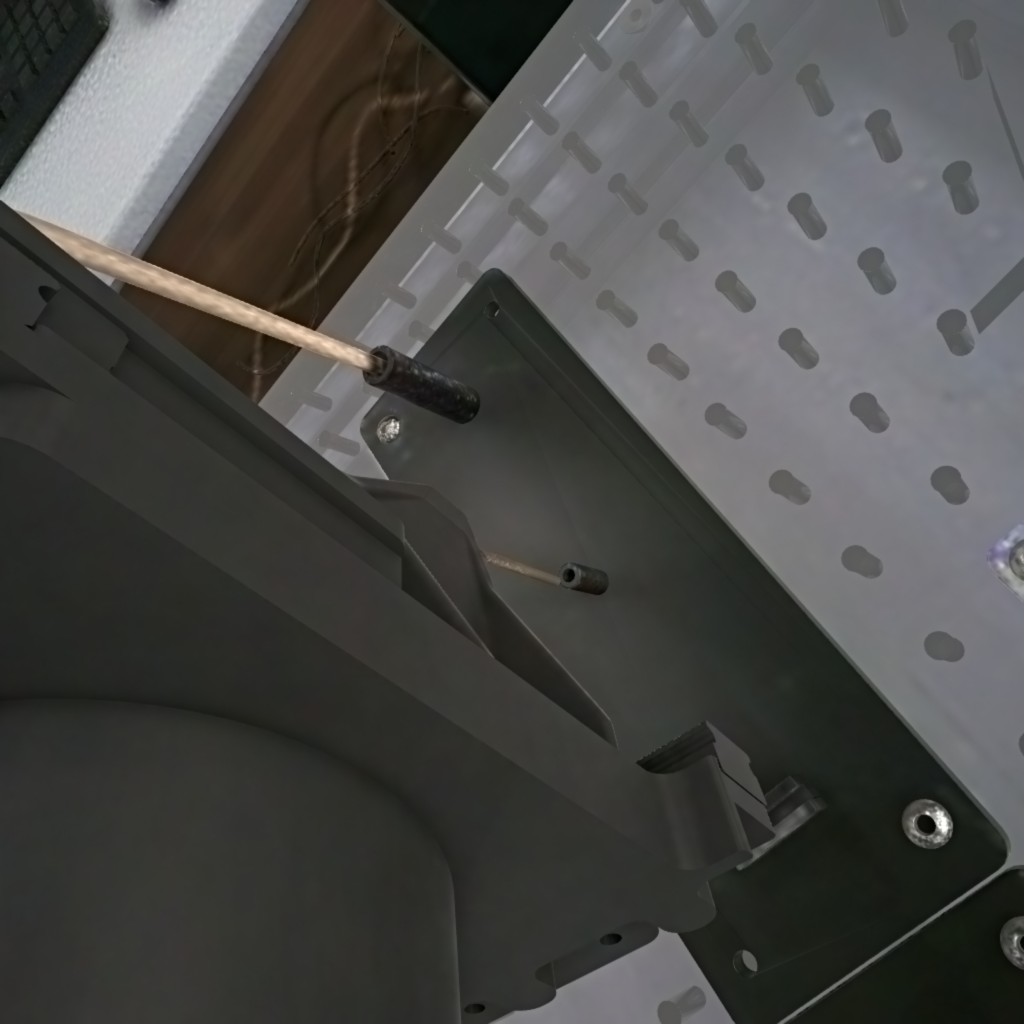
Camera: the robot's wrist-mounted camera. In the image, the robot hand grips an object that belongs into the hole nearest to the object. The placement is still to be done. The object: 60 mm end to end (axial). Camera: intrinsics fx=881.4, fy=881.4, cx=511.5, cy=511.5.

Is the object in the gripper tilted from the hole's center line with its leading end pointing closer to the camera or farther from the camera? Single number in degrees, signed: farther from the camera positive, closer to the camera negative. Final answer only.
+2

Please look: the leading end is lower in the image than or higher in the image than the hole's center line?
Lower

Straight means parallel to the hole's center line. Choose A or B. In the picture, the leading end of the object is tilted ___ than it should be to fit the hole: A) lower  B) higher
A
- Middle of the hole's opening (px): [568, 575]
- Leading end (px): [556, 581]
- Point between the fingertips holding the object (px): [434, 508]
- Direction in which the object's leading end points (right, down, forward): [0.52, 0.24, 0.82]
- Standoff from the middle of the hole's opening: 5.4 mm
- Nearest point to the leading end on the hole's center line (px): [557, 572]
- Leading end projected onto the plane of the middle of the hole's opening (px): [568, 584]
